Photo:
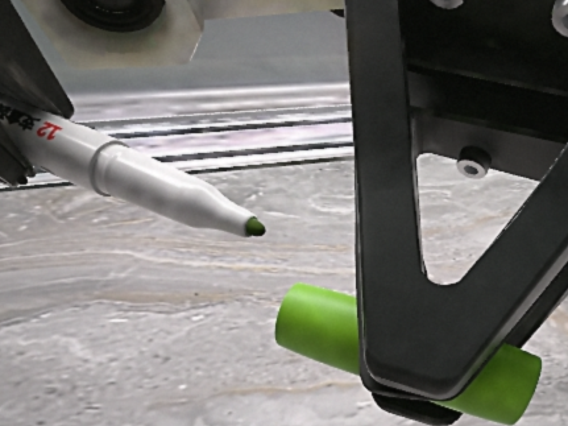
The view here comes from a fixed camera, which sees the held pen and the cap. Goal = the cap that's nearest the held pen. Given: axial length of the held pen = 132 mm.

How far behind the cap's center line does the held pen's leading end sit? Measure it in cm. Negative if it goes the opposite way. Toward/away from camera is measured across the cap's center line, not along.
-0.42

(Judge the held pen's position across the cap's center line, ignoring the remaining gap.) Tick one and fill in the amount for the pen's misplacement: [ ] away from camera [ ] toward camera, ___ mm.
Toward camera, 4.2 mm

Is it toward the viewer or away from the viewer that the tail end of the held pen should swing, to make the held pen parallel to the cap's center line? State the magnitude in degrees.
toward, 9.1 degrees

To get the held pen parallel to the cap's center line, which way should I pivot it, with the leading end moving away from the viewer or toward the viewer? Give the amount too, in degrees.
away, 9.1 degrees
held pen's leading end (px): (264, 232)
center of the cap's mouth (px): (290, 314)
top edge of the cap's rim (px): (299, 286)
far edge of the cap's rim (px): (300, 316)
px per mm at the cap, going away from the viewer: 2.2
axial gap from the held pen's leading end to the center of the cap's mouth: 0.66 cm
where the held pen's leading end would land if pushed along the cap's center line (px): (302, 244)
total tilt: 10.4 degrees
